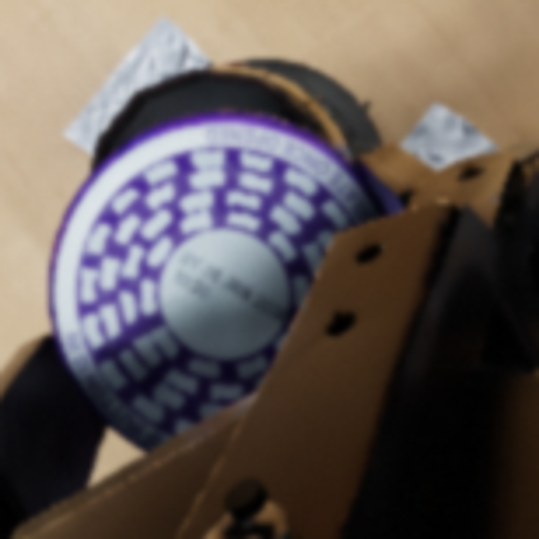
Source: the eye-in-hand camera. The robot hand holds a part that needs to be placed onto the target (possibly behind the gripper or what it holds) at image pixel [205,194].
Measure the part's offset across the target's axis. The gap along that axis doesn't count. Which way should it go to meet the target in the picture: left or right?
Left
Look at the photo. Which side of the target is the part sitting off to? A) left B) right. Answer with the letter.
B
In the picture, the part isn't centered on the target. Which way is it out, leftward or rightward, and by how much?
Rightward, 9.2 mm
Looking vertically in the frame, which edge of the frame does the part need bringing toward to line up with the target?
The top edge
